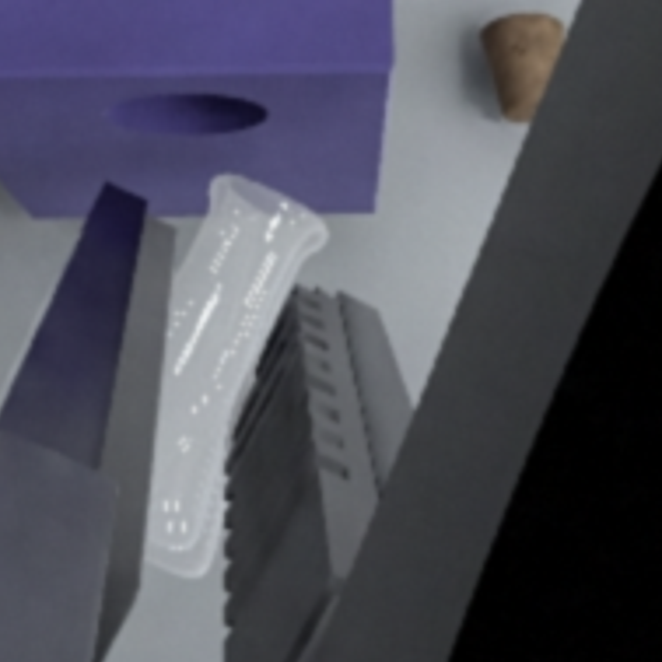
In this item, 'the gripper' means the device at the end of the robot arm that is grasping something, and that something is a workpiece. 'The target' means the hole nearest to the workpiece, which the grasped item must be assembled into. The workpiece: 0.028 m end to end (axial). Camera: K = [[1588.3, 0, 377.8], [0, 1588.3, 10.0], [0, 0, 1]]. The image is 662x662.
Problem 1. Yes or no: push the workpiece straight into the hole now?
No. Tilt the workpiece's tail end 26 deg right and 3 deg away from the camera, pivoting on its leading end. Shift the workpiece 6.7 mm left and 9.9 mm towards the camera. Then slide it straight in.

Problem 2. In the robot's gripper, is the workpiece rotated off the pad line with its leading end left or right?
Right
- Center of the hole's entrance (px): [186, 115]
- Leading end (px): [273, 202]
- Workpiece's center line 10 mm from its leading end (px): [216, 315]
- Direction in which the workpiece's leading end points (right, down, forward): [0.42, -0.83, 0.37]
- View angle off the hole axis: 75 deg
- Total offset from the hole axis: 12.0 mm
